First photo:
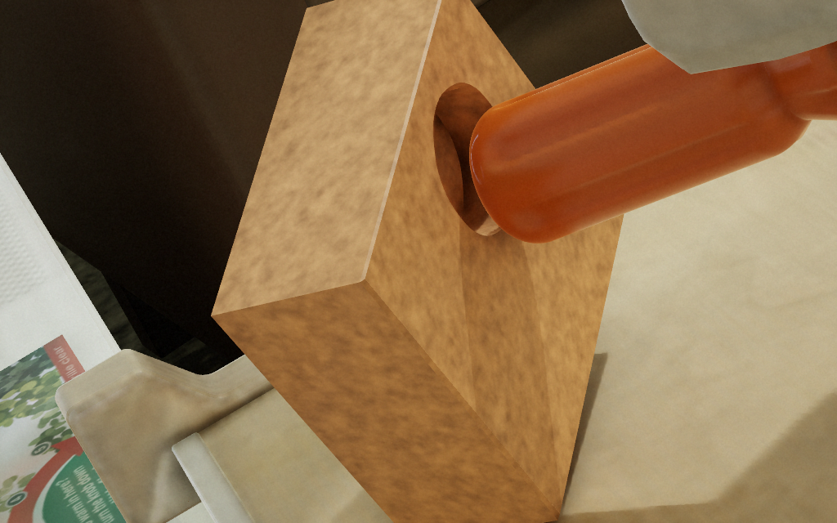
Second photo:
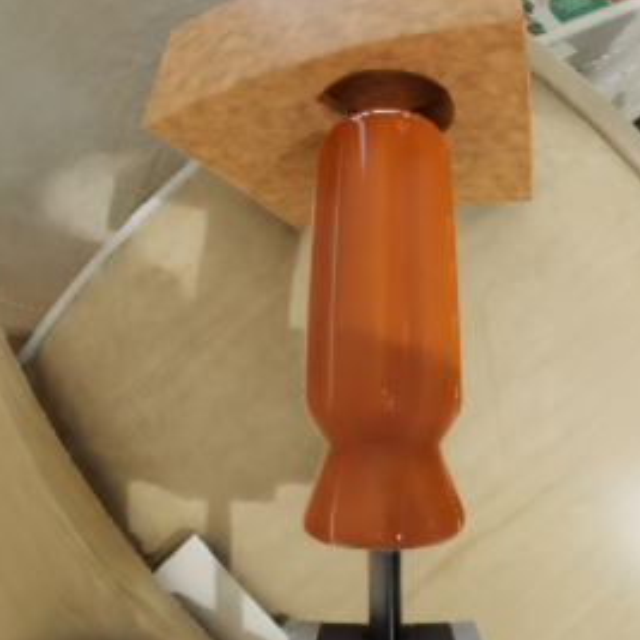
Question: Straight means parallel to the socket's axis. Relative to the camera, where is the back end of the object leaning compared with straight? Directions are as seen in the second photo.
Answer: Toward the camera
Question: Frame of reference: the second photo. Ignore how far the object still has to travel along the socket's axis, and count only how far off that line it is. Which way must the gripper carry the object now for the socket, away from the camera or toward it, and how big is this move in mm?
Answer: Toward the camera, 6.3 mm.
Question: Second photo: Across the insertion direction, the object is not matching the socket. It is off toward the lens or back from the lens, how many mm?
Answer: Back from the lens, 6.3 mm.
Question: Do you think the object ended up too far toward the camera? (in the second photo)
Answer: No
